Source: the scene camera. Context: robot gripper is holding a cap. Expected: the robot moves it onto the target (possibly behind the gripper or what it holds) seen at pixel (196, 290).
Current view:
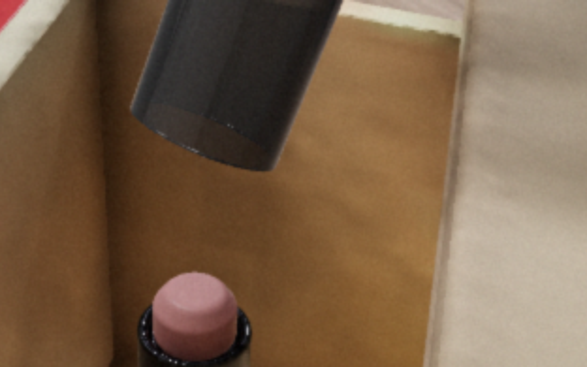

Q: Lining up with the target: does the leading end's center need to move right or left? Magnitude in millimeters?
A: 0 mm

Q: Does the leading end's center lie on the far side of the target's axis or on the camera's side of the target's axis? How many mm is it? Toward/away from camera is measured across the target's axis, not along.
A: far side, 1 mm

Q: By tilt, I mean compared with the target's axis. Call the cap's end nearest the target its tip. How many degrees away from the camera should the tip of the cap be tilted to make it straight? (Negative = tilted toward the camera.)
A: 17.6°

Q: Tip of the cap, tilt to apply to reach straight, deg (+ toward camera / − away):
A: -17.6°

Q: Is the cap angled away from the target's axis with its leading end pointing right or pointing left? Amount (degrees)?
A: left, 17.9°
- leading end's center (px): (204, 136)
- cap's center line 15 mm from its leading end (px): (249, 16)
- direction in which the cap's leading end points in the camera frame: [-0.40, 0.83, 0.38]
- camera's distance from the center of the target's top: 14.7 cm
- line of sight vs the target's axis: 49.6°
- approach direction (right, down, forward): [-0.13, 0.71, 0.69]
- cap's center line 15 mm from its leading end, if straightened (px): (209, 19)
